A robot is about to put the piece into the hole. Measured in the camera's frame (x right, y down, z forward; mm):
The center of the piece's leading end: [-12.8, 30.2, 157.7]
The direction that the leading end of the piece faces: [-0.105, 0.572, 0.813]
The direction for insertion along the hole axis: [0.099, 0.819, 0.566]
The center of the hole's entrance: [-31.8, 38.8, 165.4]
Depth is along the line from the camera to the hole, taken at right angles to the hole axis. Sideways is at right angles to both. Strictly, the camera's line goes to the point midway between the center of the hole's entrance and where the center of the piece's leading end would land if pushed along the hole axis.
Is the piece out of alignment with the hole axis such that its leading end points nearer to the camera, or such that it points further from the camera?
Further
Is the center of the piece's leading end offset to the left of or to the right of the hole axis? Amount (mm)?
18.8 mm right
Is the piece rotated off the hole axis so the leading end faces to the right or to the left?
Left
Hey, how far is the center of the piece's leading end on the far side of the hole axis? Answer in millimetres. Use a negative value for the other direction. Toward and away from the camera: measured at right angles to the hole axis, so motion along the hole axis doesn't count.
-7.1
